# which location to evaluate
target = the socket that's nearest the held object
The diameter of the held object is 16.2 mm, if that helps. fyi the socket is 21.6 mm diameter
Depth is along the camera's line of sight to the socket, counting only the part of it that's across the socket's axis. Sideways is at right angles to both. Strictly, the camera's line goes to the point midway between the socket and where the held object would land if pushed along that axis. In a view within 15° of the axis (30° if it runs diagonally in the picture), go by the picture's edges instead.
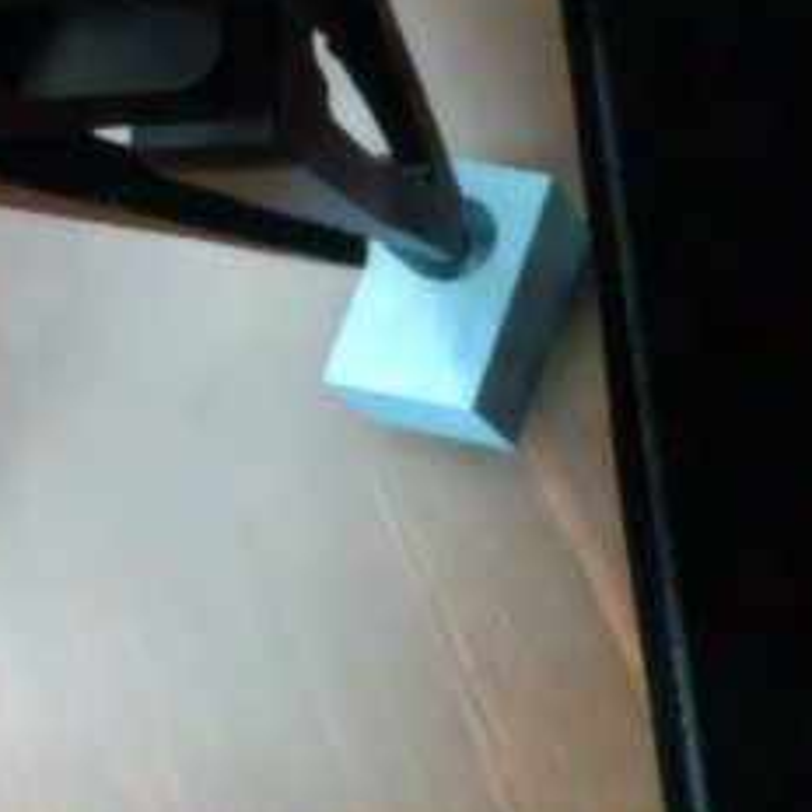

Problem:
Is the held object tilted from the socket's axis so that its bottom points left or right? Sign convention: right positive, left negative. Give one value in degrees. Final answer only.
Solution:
4
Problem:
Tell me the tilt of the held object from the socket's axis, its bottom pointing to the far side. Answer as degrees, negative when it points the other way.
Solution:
4
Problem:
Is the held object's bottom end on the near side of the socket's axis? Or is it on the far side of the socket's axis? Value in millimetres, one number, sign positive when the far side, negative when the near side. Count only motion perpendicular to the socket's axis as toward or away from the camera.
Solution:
-4.0
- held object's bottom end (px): (438,245)
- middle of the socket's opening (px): (450,238)
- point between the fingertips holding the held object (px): (402,229)
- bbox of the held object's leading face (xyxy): [402, 210, 473, 280]
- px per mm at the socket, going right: 4.5
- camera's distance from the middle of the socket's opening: 27.0 cm
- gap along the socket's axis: 4.2 mm
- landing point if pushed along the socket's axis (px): (449,258)
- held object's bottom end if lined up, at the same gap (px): (439,224)
